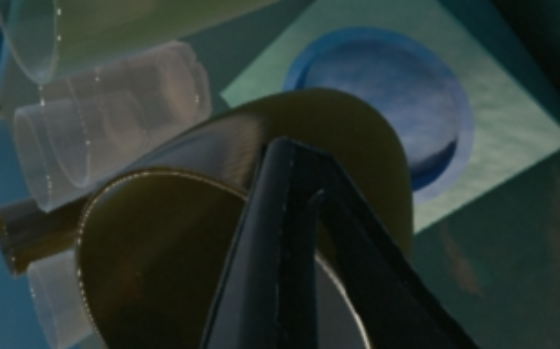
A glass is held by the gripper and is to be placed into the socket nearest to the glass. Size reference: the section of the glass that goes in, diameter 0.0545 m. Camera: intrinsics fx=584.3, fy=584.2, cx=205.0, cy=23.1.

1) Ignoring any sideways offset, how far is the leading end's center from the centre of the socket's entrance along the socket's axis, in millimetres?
27.0 mm
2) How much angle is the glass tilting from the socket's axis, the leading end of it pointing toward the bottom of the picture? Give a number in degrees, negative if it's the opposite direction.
-1
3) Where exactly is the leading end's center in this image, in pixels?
[331, 156]
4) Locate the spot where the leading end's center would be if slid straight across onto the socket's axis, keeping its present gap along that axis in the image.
[345, 151]
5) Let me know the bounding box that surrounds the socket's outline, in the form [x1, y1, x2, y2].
[292, 39, 458, 196]
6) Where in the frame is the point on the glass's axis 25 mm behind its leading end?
[302, 195]
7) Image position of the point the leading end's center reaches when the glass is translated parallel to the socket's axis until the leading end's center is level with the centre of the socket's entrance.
[356, 124]
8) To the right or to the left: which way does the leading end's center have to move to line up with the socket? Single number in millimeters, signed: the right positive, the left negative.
+4.5
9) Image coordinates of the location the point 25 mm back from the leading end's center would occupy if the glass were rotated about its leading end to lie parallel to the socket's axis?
[302, 193]
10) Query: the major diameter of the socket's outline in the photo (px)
174 px
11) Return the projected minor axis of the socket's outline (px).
147 px
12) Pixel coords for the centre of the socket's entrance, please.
[369, 119]
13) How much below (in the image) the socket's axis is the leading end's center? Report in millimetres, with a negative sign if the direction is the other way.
+3.1
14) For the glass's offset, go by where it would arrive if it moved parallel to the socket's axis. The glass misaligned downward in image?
Yes
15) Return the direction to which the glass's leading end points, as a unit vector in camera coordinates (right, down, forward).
[0.51, -0.26, 0.82]
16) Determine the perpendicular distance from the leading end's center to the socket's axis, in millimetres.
5.5 mm
